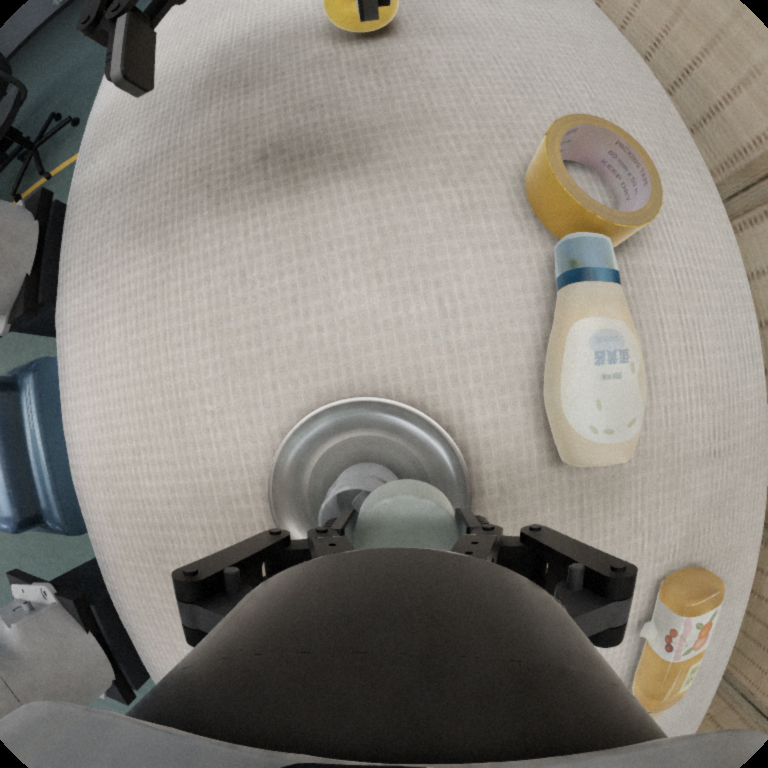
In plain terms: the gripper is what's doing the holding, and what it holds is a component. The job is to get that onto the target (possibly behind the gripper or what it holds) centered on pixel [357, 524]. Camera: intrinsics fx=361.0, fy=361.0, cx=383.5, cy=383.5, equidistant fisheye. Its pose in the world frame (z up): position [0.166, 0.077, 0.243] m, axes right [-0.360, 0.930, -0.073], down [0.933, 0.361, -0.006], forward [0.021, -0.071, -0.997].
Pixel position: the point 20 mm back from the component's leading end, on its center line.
[406, 542]
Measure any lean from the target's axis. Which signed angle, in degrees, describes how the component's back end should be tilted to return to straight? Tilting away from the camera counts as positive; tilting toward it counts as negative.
-6°
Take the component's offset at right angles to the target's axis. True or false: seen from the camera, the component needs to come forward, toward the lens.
False
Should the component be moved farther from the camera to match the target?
Yes
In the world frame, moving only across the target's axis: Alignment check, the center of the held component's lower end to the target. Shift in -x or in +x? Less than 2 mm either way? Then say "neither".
+x
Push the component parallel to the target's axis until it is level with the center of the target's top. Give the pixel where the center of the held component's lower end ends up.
[406, 520]
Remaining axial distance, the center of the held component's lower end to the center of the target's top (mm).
4.0 mm
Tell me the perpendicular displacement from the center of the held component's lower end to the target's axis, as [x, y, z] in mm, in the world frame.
[12.5, -24.0, 0.0]
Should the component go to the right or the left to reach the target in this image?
The left
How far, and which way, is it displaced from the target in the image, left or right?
25.7 mm right
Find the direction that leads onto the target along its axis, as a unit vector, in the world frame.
[0.00, 0.00, -1.00]
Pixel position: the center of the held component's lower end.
[406, 523]
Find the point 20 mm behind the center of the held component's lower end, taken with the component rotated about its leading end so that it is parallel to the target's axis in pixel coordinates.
[405, 538]
